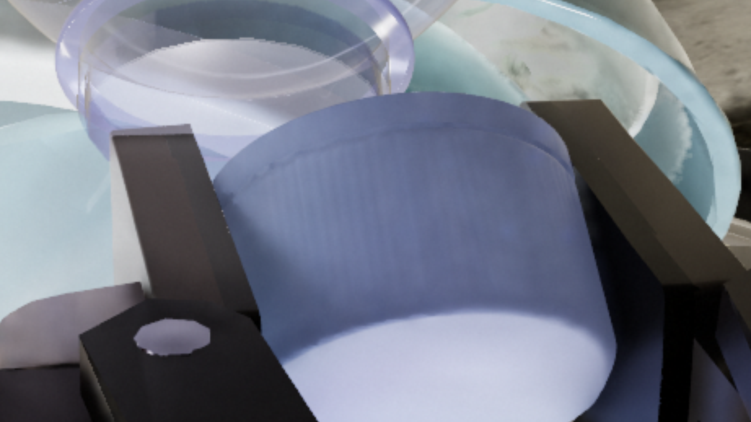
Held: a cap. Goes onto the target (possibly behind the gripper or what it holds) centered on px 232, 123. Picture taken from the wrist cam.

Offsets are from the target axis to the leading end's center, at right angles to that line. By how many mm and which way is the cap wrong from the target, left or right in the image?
12.3 mm right

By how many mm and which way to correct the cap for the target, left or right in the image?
12.3 mm left

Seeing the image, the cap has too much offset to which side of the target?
The right

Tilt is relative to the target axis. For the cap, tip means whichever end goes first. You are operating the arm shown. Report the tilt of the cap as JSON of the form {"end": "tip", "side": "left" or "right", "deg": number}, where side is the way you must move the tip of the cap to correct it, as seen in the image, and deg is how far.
{"end": "tip", "side": "right", "deg": 7}

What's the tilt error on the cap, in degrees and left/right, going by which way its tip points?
7° left

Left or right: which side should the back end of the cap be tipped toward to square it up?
Left

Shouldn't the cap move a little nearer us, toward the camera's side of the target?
Yes

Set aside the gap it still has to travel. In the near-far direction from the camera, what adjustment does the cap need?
Move it nearer the camera.

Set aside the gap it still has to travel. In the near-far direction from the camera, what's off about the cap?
It's too far from the camera.
